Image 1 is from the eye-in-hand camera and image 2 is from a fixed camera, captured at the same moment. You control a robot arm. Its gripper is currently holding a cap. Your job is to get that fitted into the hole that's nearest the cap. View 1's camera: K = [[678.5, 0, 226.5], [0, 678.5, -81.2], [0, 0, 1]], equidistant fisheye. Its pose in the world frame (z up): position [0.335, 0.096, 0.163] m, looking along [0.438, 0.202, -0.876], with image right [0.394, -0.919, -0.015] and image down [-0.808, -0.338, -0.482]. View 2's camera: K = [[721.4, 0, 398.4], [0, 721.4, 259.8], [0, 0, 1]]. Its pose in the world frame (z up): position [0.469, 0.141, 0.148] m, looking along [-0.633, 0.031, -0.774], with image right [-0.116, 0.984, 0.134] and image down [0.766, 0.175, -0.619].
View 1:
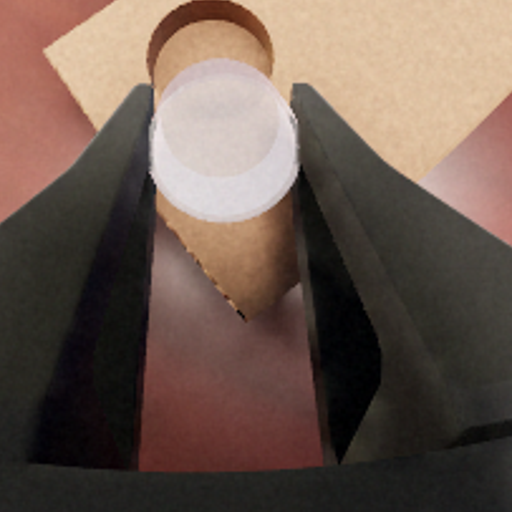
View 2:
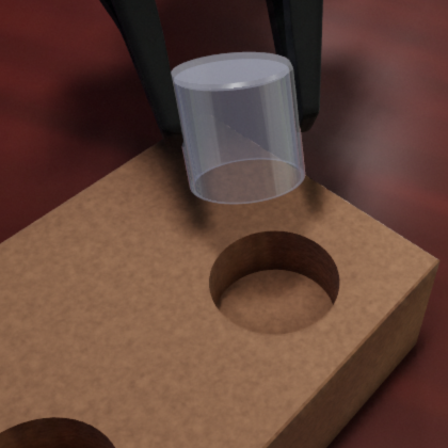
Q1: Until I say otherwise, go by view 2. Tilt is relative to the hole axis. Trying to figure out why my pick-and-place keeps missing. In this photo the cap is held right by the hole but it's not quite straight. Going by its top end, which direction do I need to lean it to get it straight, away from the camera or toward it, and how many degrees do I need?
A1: Toward the camera, 22°
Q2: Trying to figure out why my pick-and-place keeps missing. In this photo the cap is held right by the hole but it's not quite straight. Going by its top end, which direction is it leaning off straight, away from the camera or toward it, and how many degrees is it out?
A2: Away from the camera, 22°
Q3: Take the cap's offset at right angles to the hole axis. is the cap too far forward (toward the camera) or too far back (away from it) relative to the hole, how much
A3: too far back, 17.2 mm
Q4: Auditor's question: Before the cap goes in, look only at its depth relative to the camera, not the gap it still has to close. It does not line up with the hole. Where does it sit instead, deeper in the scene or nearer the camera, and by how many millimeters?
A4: Deeper in the scene, 17.2 mm
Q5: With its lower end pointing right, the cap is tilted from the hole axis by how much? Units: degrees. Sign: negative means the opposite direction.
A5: 6
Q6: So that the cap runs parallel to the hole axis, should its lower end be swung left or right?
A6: Left
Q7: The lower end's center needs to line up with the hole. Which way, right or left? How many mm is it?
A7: Right, 5.4 mm
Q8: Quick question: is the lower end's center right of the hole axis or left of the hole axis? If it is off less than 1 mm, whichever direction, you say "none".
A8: Left
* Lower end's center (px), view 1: (220, 121)
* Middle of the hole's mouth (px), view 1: (210, 56)
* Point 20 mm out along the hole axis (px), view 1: (206, 26)
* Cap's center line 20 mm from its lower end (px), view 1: (223, 144)
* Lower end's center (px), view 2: (248, 179)
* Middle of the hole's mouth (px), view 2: (275, 279)
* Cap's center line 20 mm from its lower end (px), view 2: (234, 90)
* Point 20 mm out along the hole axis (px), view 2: (275, 220)
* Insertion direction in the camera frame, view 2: [-0.13, 0.62, 0.77]
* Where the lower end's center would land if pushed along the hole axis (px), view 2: (249, 221)
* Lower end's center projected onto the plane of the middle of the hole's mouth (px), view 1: (222, 134)
